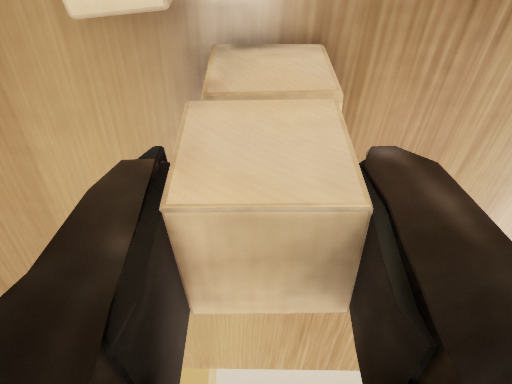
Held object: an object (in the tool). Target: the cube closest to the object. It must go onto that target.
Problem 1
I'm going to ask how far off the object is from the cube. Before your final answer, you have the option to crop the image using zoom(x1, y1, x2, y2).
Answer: zoom(130, 74, 440, 384)
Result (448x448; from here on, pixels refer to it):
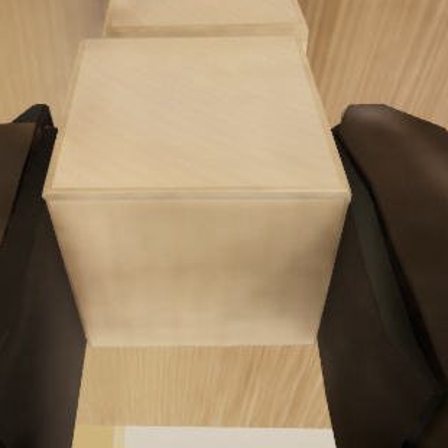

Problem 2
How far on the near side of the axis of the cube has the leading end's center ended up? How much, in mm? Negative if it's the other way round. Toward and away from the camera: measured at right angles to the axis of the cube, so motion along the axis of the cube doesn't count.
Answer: +2

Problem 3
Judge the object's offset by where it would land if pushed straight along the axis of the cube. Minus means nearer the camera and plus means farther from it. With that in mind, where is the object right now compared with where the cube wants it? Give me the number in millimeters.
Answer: -2 mm

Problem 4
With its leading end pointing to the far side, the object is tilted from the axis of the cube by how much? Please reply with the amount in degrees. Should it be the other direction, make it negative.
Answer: -1

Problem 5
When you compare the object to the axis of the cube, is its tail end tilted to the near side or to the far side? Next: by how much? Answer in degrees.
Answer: 1° to the far side

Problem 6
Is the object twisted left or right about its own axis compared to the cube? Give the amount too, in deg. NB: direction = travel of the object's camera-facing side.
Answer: 0°

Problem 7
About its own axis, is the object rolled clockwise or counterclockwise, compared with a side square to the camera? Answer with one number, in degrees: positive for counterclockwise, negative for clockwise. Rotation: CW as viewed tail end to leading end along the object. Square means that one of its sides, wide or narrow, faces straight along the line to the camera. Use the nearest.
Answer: +1

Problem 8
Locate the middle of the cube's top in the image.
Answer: [206, 110]

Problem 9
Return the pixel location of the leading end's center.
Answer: [194, 122]

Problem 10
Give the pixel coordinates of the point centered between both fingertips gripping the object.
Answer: [196, 172]

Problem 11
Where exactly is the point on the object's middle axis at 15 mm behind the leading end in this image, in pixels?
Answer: [196, 189]

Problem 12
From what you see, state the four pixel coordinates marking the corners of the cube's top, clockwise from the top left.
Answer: [99, 31], [313, 24], [292, 174], [120, 179]

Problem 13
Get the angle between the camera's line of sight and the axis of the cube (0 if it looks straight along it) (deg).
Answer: 35

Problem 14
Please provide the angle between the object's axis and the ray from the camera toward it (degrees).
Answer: 37

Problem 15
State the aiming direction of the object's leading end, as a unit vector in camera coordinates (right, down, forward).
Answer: [0.01, -0.67, 0.74]

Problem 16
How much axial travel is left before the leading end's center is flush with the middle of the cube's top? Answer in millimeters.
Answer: 6 mm

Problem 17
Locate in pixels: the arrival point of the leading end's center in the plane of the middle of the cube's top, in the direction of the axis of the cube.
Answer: [193, 101]

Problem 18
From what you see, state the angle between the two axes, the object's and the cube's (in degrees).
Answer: 1
